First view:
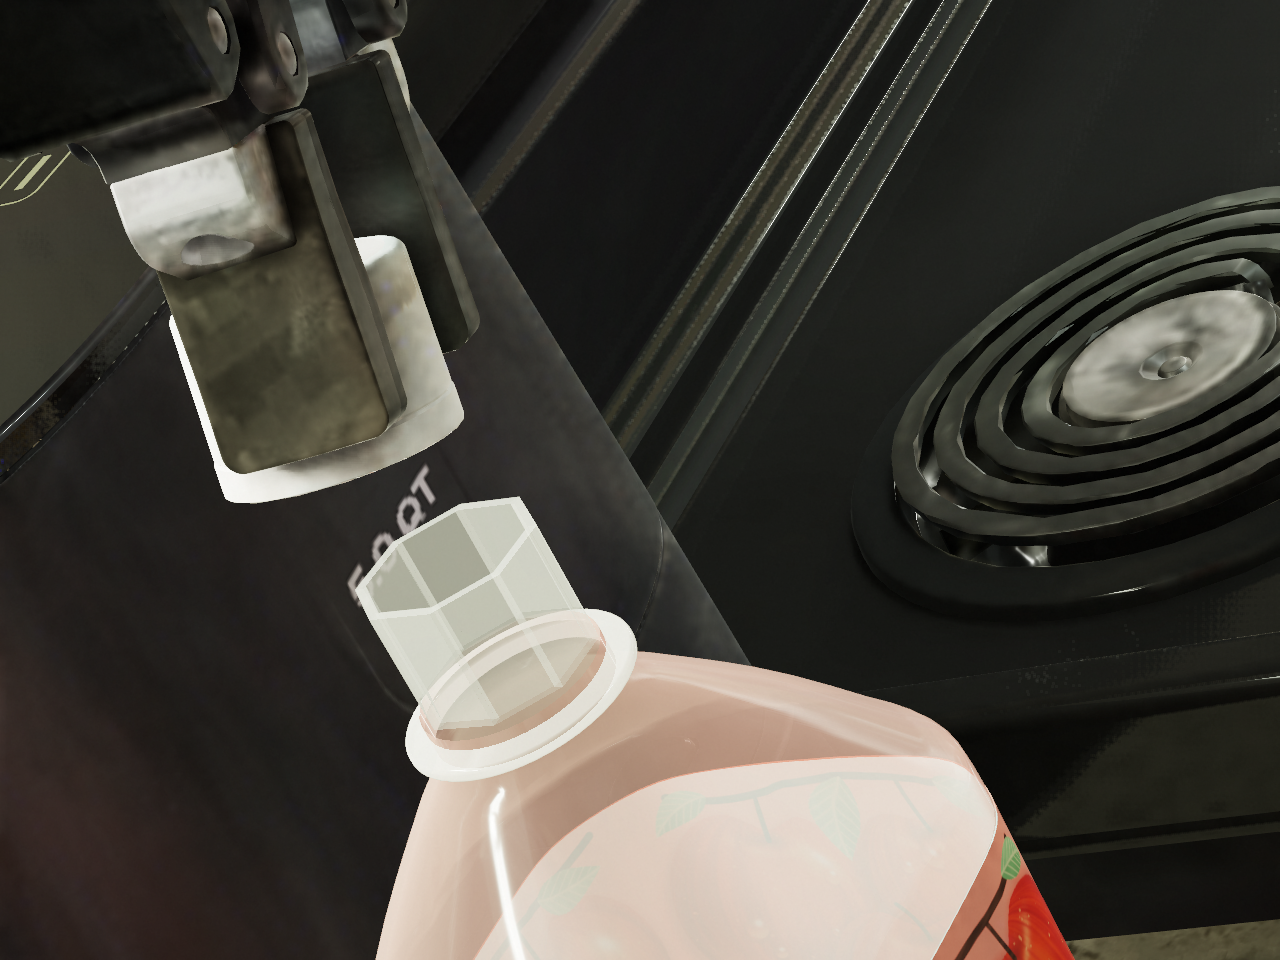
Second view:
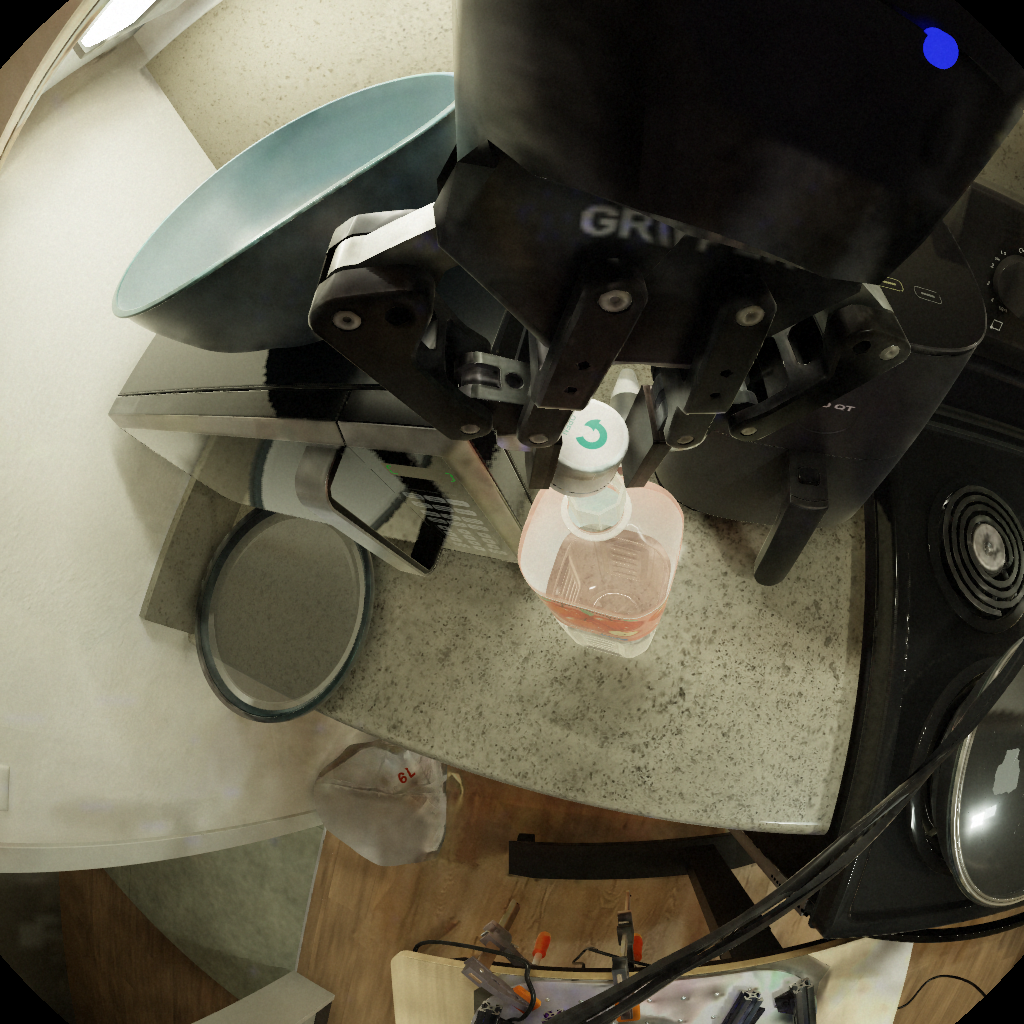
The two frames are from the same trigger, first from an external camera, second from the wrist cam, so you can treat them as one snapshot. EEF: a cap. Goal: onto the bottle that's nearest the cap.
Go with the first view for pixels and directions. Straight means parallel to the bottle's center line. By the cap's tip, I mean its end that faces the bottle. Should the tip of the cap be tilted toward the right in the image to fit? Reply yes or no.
yes
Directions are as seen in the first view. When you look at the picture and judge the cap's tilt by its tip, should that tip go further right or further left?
The tip should go further right.
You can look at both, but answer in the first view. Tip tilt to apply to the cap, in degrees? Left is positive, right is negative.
-11°
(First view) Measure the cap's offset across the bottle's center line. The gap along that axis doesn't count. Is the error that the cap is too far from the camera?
No
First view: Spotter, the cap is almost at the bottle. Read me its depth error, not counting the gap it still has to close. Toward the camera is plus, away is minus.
+4.2 mm
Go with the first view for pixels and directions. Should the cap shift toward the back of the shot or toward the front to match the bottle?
Toward the back
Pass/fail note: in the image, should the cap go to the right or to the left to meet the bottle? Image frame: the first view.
To the right
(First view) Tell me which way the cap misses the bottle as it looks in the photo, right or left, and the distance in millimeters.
Left, 4.5 millimeters
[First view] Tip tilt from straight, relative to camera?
11° toward the camera.
